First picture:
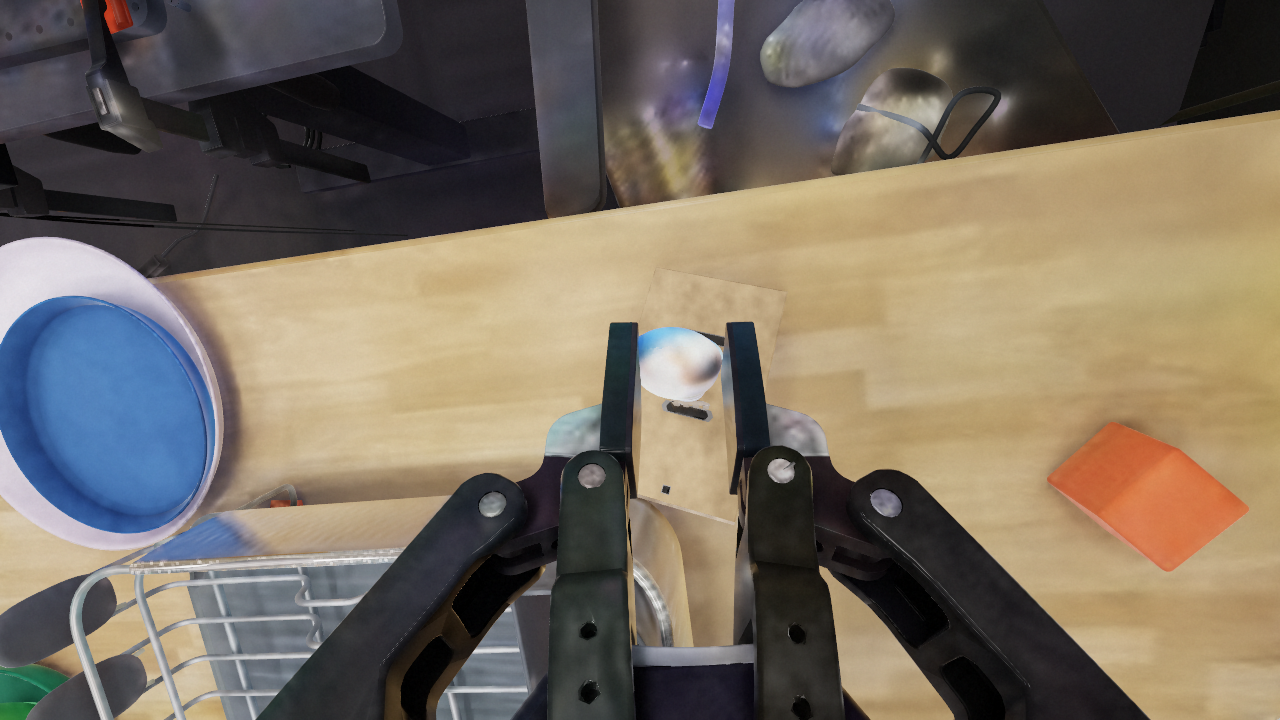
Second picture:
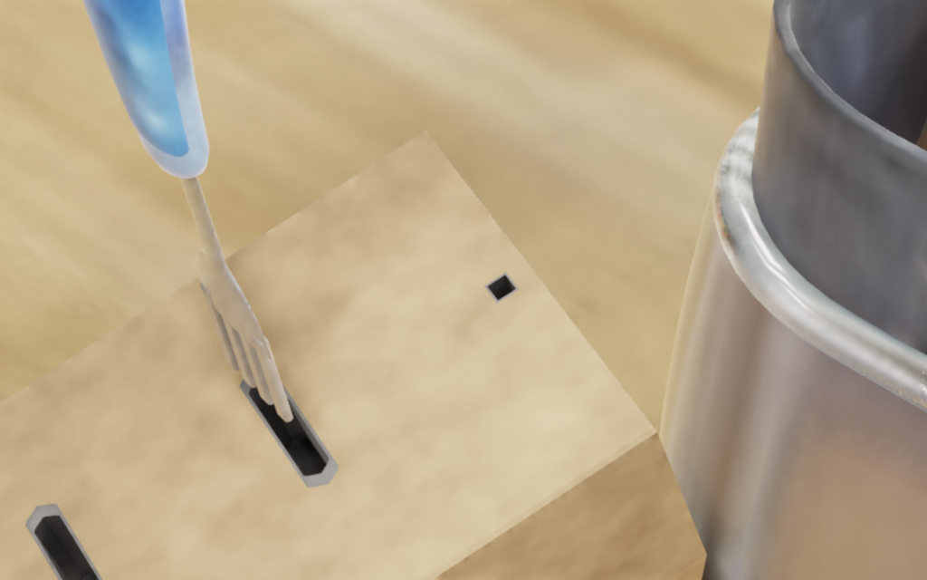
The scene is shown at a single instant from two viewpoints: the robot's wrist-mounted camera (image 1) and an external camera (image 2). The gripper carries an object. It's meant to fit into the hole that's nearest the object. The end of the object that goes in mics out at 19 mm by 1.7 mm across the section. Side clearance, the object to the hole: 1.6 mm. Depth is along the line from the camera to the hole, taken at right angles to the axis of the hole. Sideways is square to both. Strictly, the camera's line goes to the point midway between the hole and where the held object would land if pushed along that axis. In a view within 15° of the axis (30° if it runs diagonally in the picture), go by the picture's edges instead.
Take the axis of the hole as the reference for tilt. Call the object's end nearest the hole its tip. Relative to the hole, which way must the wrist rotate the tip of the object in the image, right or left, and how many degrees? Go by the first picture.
Right, 2 degrees
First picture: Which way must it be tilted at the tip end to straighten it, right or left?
right
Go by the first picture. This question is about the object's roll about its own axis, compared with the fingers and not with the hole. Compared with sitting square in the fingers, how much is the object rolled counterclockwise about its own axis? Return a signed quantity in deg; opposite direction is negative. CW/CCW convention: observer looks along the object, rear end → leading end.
-8
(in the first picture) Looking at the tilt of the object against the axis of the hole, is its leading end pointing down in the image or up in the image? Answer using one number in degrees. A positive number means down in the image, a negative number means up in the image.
-8
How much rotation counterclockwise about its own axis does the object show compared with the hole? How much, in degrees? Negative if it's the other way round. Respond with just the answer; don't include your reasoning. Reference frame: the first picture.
+8
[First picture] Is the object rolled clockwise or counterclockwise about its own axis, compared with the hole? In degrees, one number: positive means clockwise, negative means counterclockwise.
-8
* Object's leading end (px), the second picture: (260, 391)
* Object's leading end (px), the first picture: (691, 406)
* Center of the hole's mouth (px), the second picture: (288, 425)
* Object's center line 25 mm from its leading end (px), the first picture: (689, 400)
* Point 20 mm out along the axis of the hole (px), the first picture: (684, 401)
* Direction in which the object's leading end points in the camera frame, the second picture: [0.17, 0.64, 0.75]
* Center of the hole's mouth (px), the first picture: (687, 410)
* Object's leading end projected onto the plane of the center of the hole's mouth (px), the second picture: (276, 418)
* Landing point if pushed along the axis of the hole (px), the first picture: (692, 410)
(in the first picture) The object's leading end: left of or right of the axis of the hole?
Right
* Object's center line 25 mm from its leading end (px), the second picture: (226, 290)
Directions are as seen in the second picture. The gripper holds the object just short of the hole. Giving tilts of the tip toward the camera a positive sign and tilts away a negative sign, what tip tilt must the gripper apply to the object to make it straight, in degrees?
-4°
